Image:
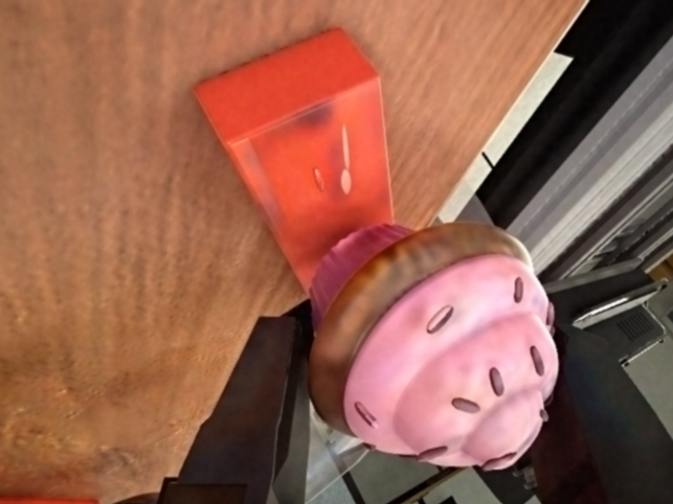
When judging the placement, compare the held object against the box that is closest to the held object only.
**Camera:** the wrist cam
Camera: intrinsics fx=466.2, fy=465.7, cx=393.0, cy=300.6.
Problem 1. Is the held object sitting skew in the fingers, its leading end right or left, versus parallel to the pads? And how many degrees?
34° left

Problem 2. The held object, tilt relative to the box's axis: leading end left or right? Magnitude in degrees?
8° left

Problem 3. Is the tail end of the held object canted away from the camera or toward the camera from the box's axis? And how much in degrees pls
18° toward

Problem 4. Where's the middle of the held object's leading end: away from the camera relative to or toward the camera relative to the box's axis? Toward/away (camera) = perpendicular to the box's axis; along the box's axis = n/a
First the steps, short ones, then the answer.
Leading end at (366, 279), box at (347, 250)
Gap along the axis ≈ 10.7 mm
Pushed straight on, it lands at (345, 246)
Its miss has a component of 5.1 px toward the camera
Scale that way ≈ 2.05 px/mm
Offset = 5.1 / 2.05 = 2.5 mm
Answer: toward

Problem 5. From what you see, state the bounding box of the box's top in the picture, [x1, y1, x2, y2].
[222, 72, 403, 337]

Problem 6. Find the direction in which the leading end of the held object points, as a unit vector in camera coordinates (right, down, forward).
[-0.53, -0.57, 0.63]

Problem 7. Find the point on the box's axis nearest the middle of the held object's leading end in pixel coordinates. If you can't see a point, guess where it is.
(367, 284)
